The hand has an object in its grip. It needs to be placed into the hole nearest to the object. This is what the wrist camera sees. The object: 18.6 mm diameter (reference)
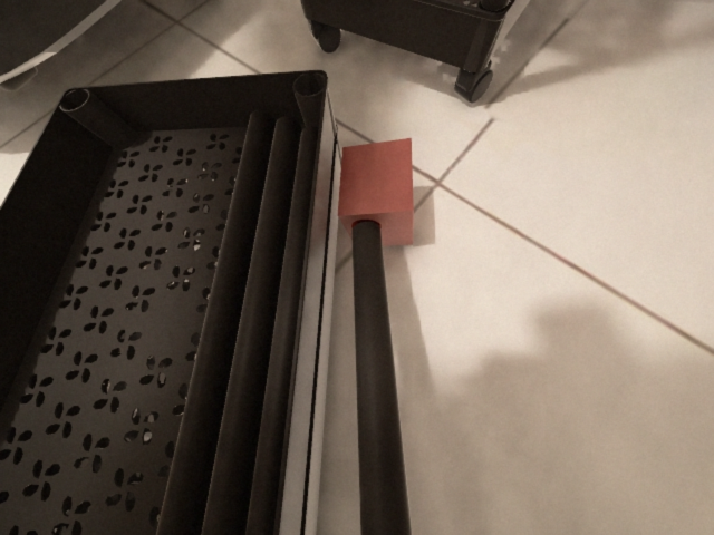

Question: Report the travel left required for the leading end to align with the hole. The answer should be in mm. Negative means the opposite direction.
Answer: 0
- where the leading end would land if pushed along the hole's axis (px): (366, 223)
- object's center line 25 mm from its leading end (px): (368, 263)
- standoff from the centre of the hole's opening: 5 mm
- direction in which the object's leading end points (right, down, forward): [-0.03, -0.87, 0.49]
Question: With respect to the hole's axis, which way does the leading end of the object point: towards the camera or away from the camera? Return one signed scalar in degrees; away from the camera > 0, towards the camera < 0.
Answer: 11.9
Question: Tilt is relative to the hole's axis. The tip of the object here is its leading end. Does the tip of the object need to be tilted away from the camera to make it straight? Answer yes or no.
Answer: no
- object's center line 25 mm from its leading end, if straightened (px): (364, 267)
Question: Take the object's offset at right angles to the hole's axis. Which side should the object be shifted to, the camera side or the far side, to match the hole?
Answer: The far side, 5 mm.
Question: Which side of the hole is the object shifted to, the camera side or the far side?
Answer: The camera side, 5 mm.
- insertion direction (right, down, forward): [0.04, -0.95, 0.30]
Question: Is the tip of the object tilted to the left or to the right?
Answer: The tip is tilted to the left.
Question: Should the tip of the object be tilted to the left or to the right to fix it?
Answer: The tip should be tilted to the right.
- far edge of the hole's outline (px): (366, 233)
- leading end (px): (366, 230)
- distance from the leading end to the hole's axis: 5 mm
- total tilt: 12.8°
